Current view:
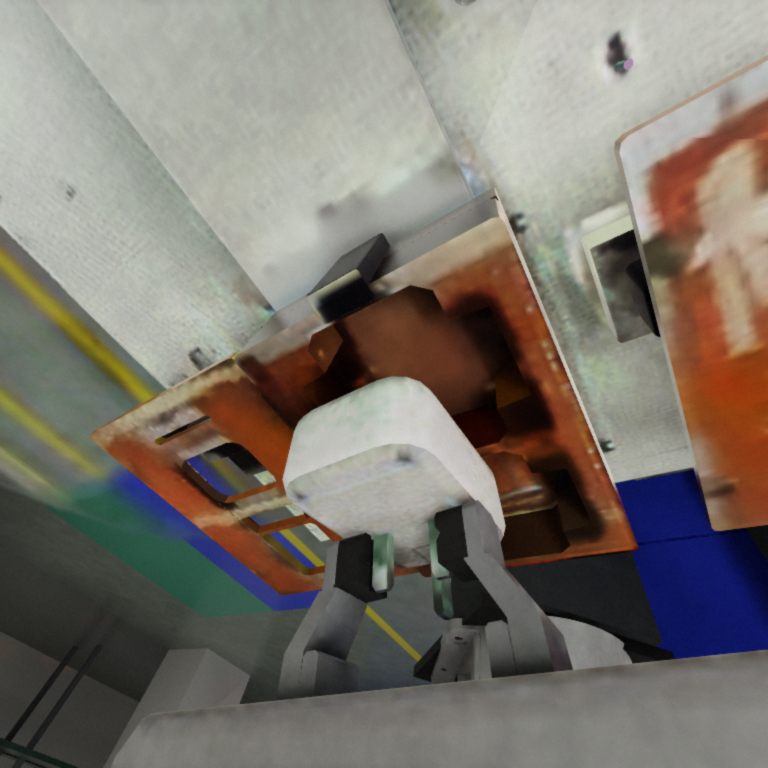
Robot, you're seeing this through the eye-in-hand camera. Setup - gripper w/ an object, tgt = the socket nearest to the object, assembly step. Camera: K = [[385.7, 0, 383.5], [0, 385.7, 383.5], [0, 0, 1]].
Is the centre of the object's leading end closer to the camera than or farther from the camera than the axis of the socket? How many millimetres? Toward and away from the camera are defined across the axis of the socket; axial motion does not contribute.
9.6 mm farther
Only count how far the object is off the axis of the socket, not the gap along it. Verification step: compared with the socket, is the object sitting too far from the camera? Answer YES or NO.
YES
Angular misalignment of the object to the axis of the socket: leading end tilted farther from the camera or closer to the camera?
closer
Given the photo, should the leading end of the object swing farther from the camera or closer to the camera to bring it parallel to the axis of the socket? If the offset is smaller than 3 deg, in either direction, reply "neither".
farther
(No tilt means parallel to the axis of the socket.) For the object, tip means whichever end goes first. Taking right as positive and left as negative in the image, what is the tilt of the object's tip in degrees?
-11°
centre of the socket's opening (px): (410, 391)
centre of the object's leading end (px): (400, 450)
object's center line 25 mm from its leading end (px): (401, 507)
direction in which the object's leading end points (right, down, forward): [0.01, -0.68, 0.73]
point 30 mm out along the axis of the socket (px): (399, 438)
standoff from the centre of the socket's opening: 26.9 mm
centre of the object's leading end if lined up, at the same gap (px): (401, 432)
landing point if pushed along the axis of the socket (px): (409, 408)
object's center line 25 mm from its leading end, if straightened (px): (389, 501)
